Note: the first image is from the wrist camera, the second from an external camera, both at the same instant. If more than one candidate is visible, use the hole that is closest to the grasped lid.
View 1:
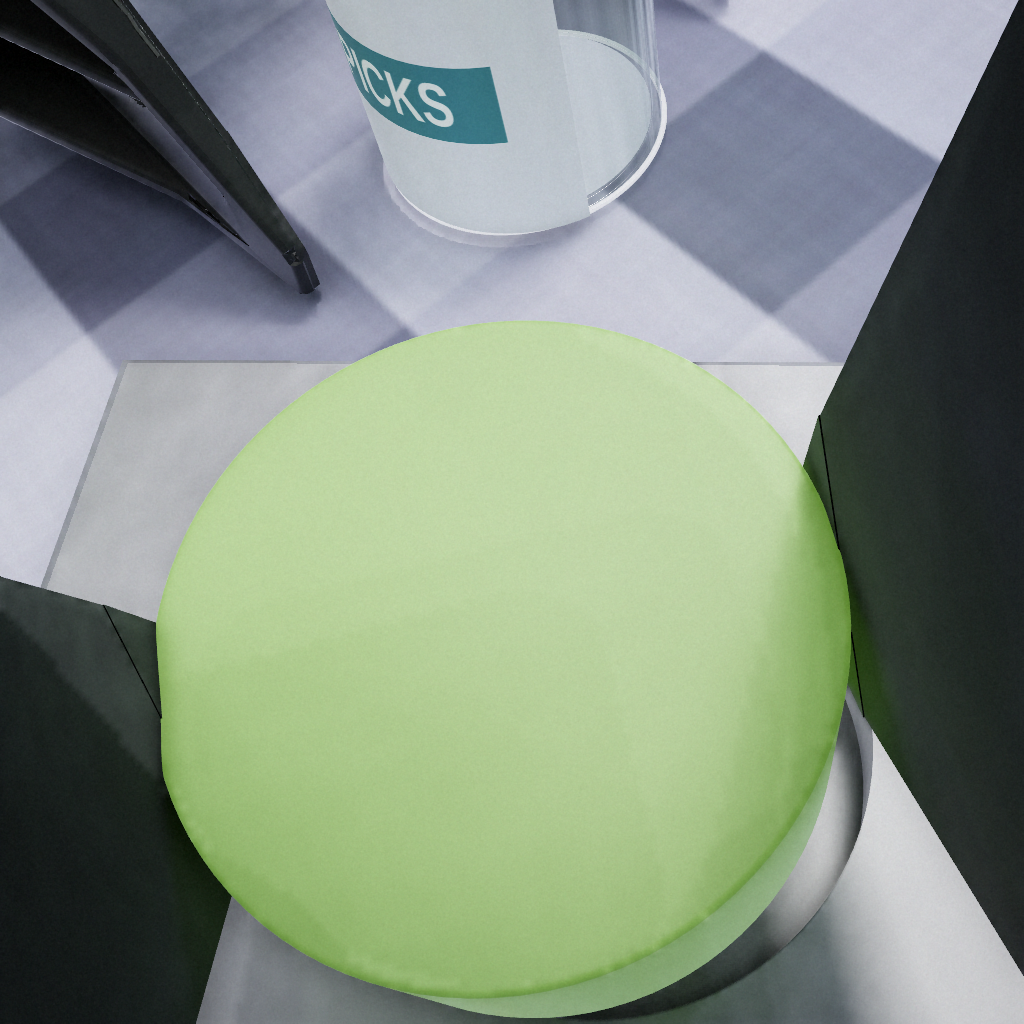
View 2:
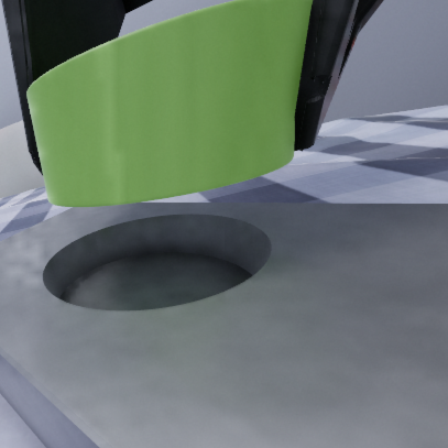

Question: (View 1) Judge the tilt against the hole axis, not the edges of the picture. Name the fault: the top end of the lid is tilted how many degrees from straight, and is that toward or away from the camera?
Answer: 4 degrees toward the camera
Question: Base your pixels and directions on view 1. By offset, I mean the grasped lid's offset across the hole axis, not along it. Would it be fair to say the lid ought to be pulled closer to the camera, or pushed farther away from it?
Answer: pushed
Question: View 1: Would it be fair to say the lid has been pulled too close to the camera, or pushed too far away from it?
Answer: pulled
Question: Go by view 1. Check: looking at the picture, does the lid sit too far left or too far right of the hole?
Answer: Too far left
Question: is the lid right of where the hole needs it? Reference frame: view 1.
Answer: no
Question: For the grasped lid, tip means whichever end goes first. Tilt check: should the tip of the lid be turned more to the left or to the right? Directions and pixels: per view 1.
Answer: left
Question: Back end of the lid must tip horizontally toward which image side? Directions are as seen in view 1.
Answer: Right
